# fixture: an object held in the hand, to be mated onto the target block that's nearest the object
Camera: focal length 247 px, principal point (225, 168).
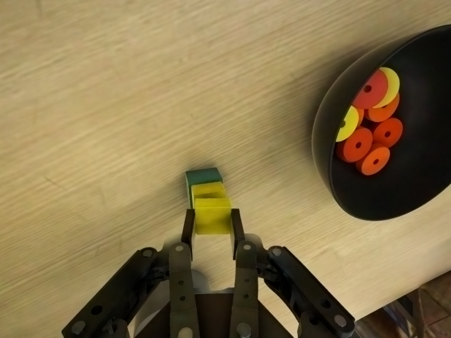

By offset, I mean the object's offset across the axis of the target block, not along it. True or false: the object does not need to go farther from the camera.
False
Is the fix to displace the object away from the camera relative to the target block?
Yes
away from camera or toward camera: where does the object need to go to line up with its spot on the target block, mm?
away from camera, 5 mm
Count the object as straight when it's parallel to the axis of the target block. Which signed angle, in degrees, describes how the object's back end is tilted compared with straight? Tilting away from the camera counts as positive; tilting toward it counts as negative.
+7°
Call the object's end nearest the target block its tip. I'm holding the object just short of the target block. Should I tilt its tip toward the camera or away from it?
Away from the camera.
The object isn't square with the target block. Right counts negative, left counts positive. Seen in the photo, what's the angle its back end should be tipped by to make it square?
-15°
